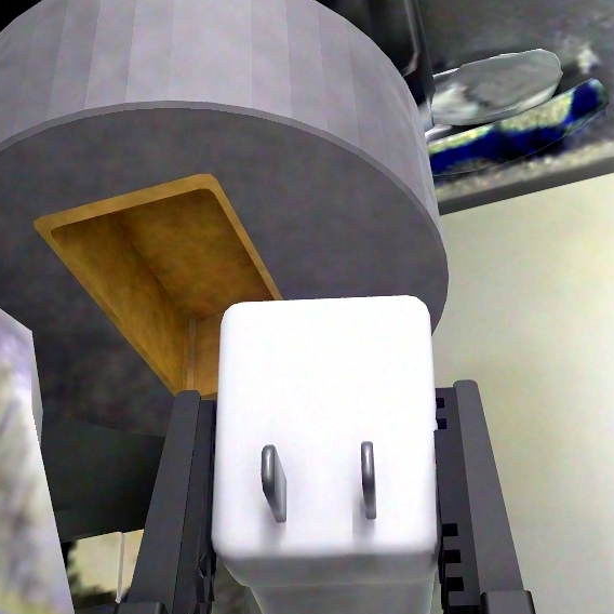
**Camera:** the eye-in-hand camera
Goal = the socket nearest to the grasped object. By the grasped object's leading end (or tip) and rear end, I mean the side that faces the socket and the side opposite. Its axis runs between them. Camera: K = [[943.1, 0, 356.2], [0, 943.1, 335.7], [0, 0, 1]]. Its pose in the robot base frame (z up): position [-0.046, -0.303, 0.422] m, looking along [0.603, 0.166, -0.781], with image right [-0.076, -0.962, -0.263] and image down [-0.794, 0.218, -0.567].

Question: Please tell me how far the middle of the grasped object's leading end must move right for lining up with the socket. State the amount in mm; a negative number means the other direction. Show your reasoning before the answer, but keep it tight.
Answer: Leading end at (336, 376), socket at (195, 307)
Gap along the axis ≈ 29.9 mm
Pushed straight in, it lands at (327, 257)
Its miss has a component of 132.5 px right
Scale that way ≈ 4.77 px/mm
Offset = 132.5 / 4.77 = 27.8 mm
Answer: -27.8

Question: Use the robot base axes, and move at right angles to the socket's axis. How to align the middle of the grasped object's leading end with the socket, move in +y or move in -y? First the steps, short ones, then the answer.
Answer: Move right ≈ -27.8 mm, along [0.00, -0.94, -0.33]
Move away from the camera ≈ 15.6 mm, along [0.00, 0.33, -0.94]
y: -27.8 × -0.94 + 15.6 × 0.33 = 31.3 mm
Answer: +y

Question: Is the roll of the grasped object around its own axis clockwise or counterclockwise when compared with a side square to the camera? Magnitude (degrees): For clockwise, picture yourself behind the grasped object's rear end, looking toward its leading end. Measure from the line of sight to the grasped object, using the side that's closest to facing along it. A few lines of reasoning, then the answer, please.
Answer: Across its leading end, its midline runs from (252, 380) to (420, 373)
Square to the camera, that would run from (251, 378) to (420, 375)
So it's rolled about 3° counterclockwise
Answer: counterclockwise, 3 deg

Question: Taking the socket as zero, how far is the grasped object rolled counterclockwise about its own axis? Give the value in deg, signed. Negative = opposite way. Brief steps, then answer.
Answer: Across its leading end, its midline runs from (252, 380) to (420, 373)
Matched to the socket, that would run from (256, 387) to (418, 365)
So it's rolled about 13° clockwise
Answer: -13

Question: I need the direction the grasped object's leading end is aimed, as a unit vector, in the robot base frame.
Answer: [0.98, -0.10, 0.16]

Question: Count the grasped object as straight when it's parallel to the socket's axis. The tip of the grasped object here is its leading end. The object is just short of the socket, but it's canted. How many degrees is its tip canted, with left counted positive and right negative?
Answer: -2°

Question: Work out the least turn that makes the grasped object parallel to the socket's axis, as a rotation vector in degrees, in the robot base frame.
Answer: [0, 9, 6]

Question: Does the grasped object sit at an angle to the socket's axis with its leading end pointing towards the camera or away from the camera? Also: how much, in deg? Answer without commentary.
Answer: towards, 11 deg

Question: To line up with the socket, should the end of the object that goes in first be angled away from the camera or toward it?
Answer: away

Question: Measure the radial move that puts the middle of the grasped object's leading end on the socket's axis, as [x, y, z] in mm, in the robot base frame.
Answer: [0.0, 31.4, -5.6]

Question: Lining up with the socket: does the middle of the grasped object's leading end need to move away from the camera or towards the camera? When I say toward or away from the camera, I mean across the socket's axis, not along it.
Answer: away

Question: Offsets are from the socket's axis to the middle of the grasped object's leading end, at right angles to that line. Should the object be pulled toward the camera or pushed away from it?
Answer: pushed

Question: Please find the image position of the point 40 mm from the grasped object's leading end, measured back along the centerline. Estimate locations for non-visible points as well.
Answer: (339, 594)

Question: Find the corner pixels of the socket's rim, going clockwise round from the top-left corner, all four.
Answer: (46, 229), (209, 185), (315, 369), (184, 399)

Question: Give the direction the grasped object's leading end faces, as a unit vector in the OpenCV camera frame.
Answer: [-0.02, -0.89, 0.45]

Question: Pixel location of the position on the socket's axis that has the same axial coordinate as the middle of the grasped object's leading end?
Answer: (191, 425)

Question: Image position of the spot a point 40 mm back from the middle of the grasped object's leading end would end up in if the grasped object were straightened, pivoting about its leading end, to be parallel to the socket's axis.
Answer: (351, 580)

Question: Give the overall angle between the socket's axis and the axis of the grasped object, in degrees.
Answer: 11 deg
